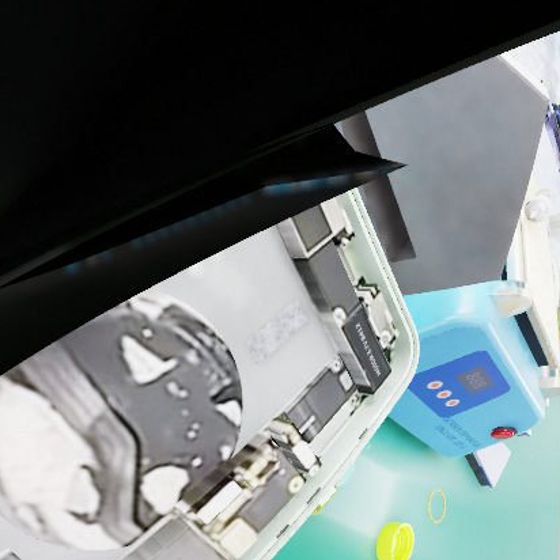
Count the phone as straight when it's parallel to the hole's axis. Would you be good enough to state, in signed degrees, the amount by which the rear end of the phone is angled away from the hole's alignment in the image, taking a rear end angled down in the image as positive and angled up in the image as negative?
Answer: +7°

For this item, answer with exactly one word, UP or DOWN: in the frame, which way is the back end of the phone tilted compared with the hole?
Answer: DOWN

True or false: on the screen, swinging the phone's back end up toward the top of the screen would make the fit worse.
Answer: False

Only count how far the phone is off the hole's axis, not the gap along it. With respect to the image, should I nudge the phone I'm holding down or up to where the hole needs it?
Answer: up

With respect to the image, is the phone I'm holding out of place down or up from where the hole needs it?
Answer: down

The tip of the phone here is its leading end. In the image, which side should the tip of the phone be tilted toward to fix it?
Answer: Left

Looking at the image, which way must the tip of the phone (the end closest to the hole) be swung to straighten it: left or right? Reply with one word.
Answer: left

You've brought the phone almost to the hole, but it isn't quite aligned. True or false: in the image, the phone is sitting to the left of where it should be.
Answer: False
